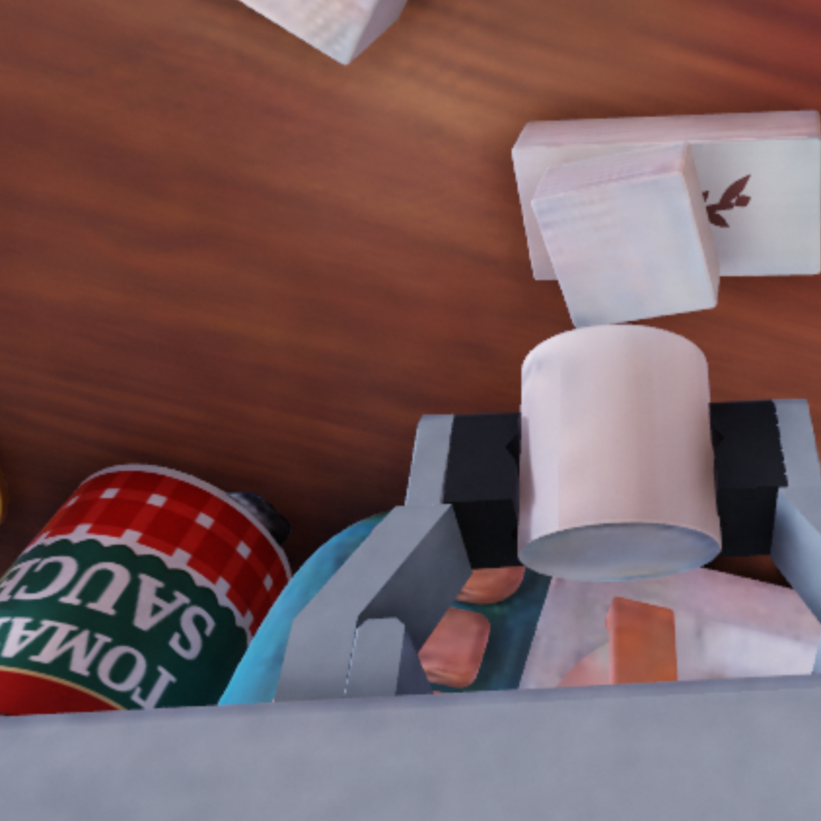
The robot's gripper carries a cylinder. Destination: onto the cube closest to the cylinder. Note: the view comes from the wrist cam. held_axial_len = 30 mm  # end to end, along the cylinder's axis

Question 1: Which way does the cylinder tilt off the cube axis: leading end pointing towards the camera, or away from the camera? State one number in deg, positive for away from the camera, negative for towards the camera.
-25
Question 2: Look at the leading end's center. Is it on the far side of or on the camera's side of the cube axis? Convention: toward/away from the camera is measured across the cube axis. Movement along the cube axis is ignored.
camera's side
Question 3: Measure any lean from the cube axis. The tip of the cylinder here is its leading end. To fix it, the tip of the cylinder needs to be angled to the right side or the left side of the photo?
It needs to be angled to the right side.
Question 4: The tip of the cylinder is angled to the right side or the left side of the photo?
It is angled to the left side.
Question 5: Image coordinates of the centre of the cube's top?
(625, 256)
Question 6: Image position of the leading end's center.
(615, 368)
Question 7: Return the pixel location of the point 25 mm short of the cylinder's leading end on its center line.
(619, 522)
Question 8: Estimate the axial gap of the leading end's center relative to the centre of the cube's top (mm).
38 mm
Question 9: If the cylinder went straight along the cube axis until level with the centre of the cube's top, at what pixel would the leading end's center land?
(642, 250)
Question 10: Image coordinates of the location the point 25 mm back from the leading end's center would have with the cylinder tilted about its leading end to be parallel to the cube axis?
(590, 477)
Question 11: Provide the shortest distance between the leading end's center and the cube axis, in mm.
4 mm
